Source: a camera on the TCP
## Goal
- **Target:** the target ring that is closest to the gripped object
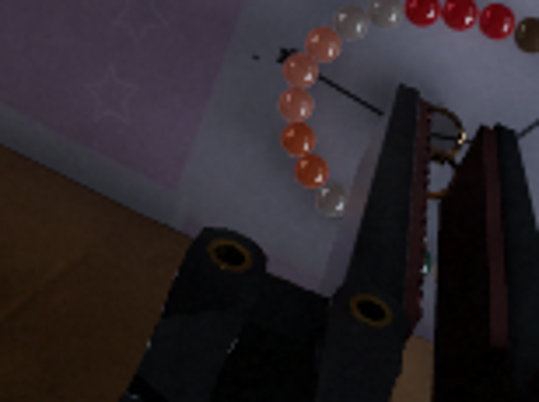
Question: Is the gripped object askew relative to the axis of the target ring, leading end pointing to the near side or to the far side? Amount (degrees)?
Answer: Hard to tell from this view: somewhere between 40° to the near side and 2° to the far side. I'd look again from closer, or from another side.
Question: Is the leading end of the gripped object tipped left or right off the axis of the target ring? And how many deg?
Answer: Unclear from this view: probably between 38° left and 4° right. I'd look again from closer, or from another side.
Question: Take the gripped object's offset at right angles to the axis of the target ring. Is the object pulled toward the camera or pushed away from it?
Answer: pushed
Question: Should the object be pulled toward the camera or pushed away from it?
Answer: pulled
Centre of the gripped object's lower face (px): [427, 170]
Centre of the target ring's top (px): [435, 138]
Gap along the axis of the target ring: 11 mm
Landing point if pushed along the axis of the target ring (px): [434, 153]
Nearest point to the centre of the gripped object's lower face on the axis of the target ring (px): [428, 155]
